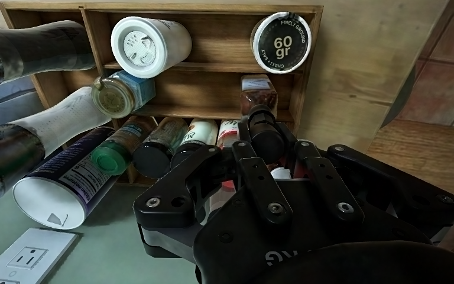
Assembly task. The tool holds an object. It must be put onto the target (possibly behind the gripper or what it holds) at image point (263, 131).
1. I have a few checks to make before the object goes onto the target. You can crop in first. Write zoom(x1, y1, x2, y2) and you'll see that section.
zoom(210, 80, 310, 180)
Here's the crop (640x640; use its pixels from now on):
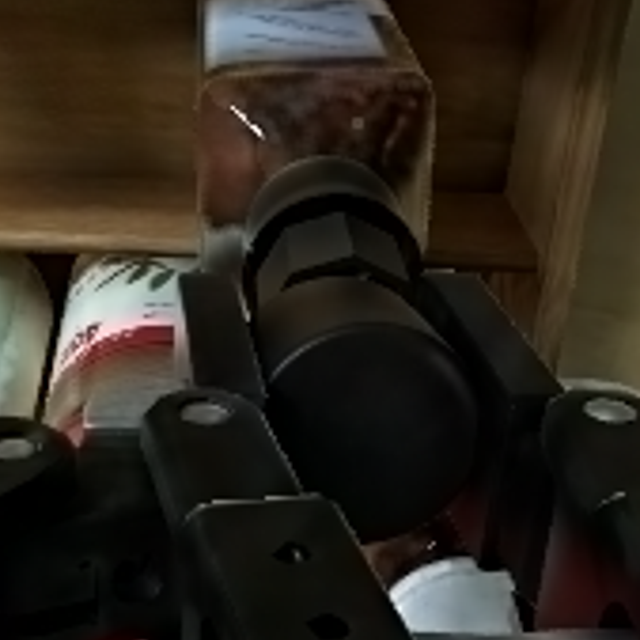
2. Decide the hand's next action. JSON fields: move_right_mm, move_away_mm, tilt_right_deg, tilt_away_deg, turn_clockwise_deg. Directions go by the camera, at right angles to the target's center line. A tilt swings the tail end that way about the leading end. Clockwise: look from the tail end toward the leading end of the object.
{"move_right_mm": 2.4, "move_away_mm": 0.1, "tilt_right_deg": -7, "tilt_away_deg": 6, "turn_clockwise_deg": 0}
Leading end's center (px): [330, 376]
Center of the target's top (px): [340, 330]
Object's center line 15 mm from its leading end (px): [356, 422]
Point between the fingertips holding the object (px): [318, 343]
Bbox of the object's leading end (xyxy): [227, 276, 434, 471]
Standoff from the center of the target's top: 12.1 mm
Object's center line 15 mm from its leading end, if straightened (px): [342, 438]
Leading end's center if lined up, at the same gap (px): [350, 373]
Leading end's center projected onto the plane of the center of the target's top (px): [322, 333]
